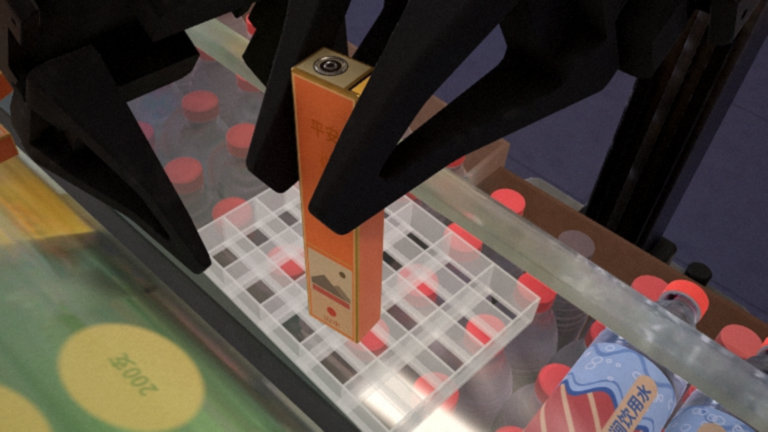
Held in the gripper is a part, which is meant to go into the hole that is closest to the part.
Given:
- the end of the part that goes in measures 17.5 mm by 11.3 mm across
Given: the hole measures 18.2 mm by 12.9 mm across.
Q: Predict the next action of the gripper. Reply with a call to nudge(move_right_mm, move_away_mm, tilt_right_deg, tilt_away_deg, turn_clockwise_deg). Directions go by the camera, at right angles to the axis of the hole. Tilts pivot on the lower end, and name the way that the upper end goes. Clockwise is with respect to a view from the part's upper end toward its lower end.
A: nudge(-1.4, 1.6, 2, -3, 9)
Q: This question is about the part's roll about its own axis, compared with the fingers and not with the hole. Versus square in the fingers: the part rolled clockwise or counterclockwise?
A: counterclockwise
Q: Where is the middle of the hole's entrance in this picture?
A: (338, 351)
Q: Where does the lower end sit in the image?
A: (344, 317)
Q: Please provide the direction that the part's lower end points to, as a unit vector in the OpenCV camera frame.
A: [-0.03, 0.72, 0.70]
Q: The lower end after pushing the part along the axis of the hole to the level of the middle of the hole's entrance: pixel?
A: (342, 355)
